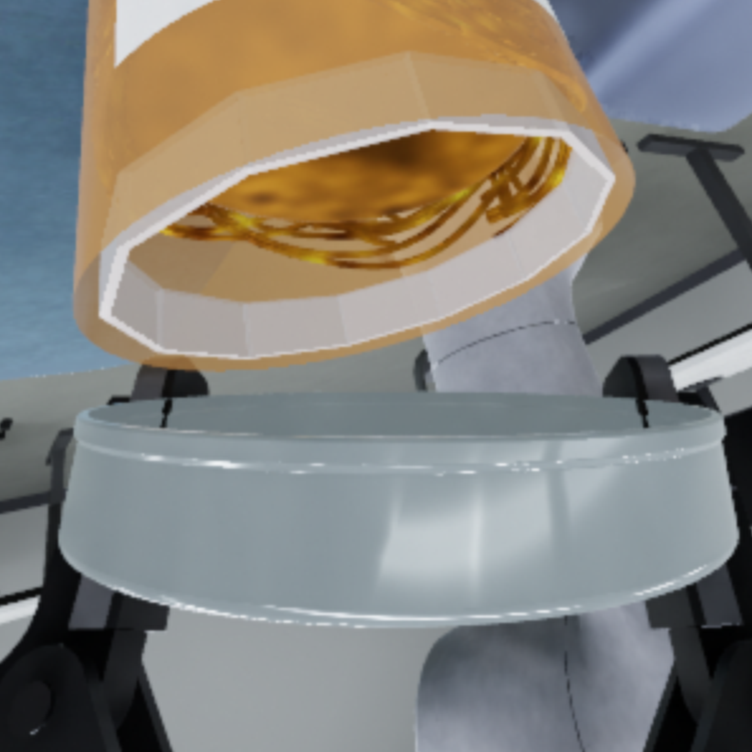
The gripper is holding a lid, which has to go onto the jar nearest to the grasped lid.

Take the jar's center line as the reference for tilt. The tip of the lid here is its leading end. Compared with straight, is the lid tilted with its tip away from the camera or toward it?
It's tilted with its tip toward the camera.
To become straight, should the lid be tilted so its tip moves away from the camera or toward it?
It should be tilted so its tip moves away from the camera.
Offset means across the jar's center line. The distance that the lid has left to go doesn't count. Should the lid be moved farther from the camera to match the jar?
No
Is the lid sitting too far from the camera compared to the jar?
Yes
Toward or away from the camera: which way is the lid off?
Away from the camera
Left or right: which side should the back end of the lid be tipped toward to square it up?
Right
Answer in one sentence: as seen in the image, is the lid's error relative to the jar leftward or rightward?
Its error is leftward.
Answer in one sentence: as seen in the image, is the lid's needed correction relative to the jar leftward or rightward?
Its needed correction is rightward.
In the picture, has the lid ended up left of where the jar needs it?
Yes
